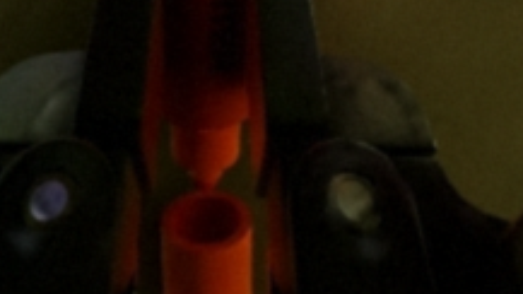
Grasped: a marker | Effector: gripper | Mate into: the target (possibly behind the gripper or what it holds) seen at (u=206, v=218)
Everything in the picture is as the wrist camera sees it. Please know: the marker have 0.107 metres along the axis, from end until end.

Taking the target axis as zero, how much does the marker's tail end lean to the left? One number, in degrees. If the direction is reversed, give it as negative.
-1

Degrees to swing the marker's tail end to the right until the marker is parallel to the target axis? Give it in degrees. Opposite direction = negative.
-1

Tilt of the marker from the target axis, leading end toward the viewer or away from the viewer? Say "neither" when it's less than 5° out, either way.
Away
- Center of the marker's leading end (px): (205,195)
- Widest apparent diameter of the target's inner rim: 69 px
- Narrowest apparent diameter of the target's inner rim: 47 px
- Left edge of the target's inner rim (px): (171,219)
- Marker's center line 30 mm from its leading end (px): (205,36)
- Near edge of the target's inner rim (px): (206,243)
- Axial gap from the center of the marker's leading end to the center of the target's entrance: 4.0 mm
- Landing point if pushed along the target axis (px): (205,217)
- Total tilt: 7°
